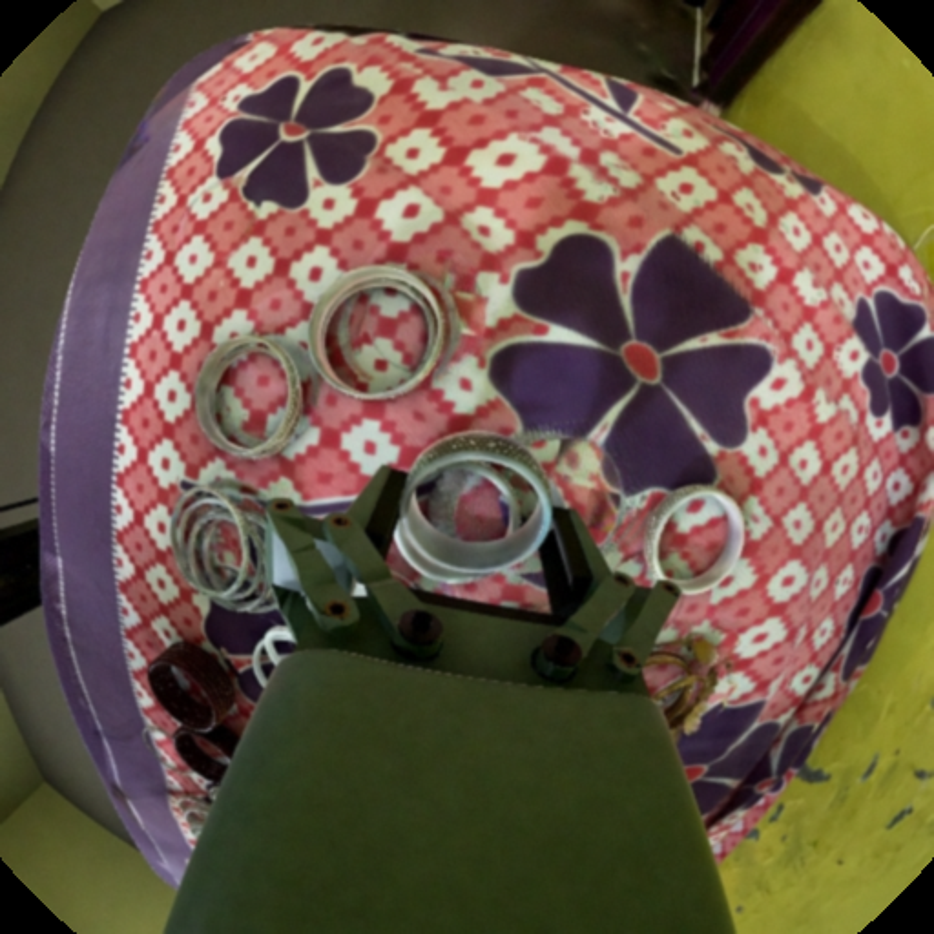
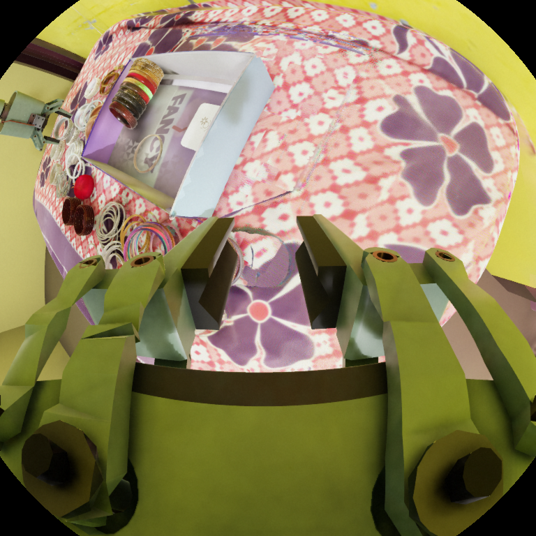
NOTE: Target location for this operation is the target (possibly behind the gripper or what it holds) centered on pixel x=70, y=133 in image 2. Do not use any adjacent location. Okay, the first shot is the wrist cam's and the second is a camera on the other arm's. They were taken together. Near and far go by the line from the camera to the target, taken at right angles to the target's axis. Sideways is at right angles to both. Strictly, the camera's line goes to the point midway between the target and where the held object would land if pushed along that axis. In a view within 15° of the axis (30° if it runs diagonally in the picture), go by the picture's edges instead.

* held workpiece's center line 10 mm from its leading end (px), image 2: [63, 128]
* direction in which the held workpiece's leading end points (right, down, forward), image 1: [0.05, -0.51, 0.86]
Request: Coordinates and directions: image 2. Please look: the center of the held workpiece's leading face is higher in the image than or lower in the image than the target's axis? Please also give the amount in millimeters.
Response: higher, 7.1 mm
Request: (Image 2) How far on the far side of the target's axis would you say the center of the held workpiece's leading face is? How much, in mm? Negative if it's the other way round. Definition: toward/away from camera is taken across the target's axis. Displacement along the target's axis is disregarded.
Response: +20.1
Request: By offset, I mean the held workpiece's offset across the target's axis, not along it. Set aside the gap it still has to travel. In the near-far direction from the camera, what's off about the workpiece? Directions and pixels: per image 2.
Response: It's too far from the camera.
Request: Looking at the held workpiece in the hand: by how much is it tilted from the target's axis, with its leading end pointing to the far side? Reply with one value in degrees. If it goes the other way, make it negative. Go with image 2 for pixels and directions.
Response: +23.0
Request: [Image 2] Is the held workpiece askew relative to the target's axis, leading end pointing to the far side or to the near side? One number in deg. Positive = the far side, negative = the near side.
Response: +23.0
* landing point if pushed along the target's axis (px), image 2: [69, 130]
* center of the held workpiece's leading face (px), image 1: [476, 494]
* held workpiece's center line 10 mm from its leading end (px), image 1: [475, 507]
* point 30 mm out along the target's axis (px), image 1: [451, 543]
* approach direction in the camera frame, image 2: [0.29, -0.13, 0.95]
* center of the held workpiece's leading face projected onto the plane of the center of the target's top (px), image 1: [476, 488]
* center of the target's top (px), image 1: [455, 525]
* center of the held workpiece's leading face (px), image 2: [65, 129]
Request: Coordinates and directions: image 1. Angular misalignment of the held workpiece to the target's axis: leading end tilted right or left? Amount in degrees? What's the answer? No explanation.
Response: right, 1.9°
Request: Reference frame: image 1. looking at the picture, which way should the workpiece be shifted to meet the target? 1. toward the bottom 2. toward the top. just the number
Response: 1
